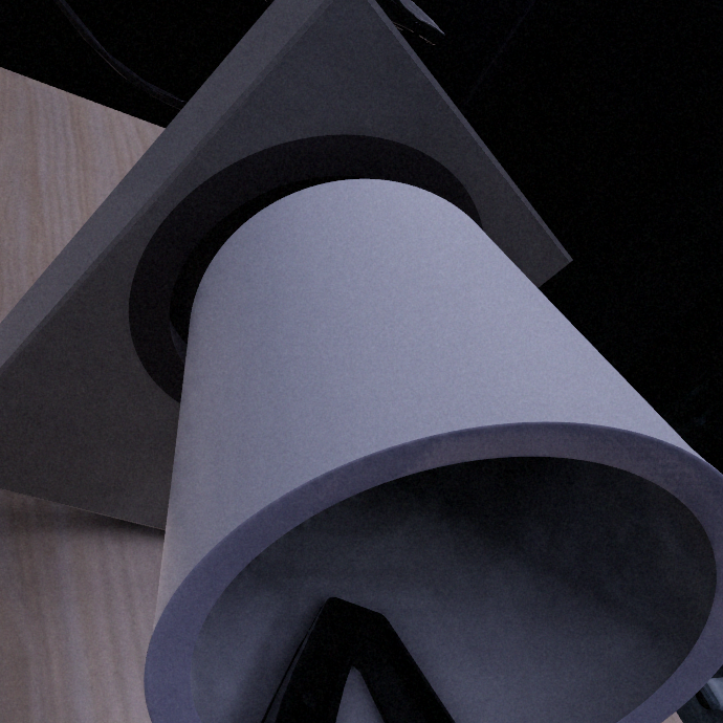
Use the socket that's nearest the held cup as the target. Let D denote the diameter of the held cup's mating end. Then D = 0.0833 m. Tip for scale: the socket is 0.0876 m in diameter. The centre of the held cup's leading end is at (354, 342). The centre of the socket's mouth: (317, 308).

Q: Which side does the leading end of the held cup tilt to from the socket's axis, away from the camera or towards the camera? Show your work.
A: If it were straight, the held cup would be seen about 48° from end-on
It's seen about 31° from end-on
Its tail end leans 48 - 31 = 17° towards the camera, so its leading end points away from the camera
Final answer: Away
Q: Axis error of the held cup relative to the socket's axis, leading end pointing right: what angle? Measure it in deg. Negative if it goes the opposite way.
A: 4
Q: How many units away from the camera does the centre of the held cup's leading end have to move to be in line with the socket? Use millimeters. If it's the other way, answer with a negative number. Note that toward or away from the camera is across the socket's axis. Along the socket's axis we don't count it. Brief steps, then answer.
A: Leading end at (354, 342), socket at (317, 308)
Gap along the axis ≈ 30.7 mm
Pushed straight in, it lands at (321, 270)
Its miss has a component of 33.4 px towards the camera
Scale that way ≈ 2.54 px/mm
Offset = 33.4 / 2.54 = 13.1 mm
Final answer: 13.1
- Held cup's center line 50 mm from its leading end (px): (395, 466)
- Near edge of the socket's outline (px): (264, 192)
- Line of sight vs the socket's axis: 44°
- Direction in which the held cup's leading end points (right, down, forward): [-0.14, -0.56, 0.82]
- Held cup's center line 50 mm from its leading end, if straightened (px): (427, 502)
